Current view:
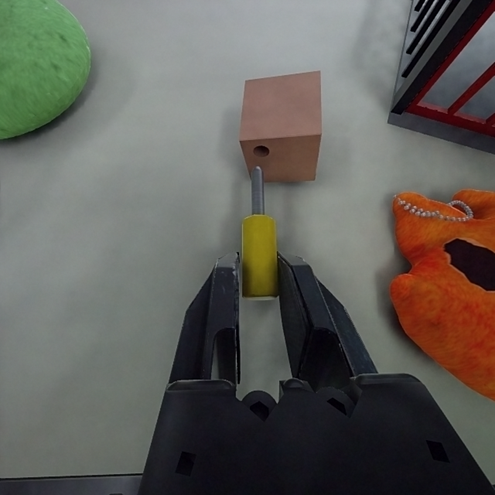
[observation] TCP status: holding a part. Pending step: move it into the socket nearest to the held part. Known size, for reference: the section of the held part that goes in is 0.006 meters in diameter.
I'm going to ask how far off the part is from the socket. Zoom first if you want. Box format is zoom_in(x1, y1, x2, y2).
zoom_in(210, 140, 310, 240)
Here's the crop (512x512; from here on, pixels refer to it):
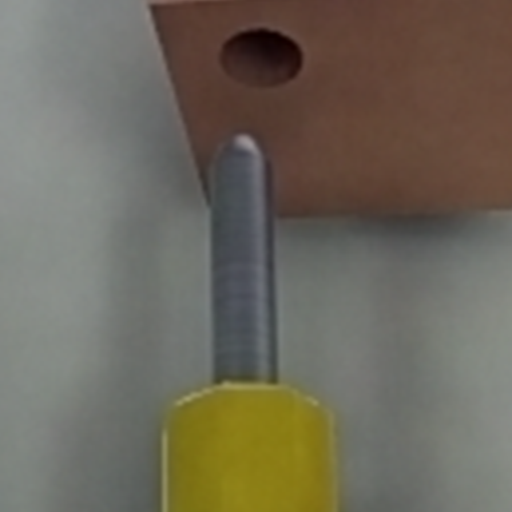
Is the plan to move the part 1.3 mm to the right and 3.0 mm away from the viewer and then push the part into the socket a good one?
Not yet. That move goes the wrong way. Tilt the part's rear end 4.7 degrees to the left, pivoting on its leading end. Shift the part 1.3 mm to the right and 3.0 mm toward the viewer. Then push it straight in.
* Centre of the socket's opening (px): (261, 59)
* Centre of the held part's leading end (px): (240, 146)
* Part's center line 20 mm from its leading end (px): (244, 334)
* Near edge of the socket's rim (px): (263, 29)
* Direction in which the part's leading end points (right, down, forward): [0.00, -0.95, 0.32]
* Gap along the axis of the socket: 7.5 mm
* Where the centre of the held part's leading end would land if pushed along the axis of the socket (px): (245, 80)
